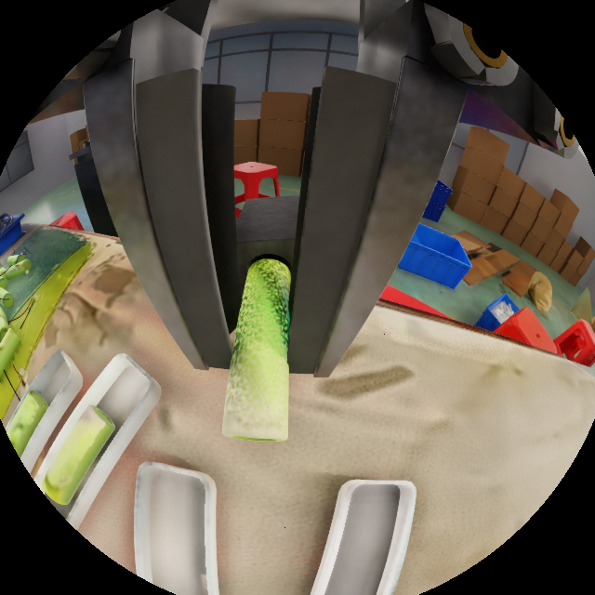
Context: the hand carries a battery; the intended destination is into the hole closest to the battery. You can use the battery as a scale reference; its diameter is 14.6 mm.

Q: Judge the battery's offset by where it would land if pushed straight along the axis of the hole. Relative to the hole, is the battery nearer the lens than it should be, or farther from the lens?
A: Nearer
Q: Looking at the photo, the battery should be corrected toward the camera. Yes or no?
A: No
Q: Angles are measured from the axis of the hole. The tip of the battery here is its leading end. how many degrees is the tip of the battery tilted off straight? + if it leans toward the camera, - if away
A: +2.6°
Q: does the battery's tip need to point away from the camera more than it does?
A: yes
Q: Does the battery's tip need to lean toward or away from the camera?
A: It needs to lean away from the camera.
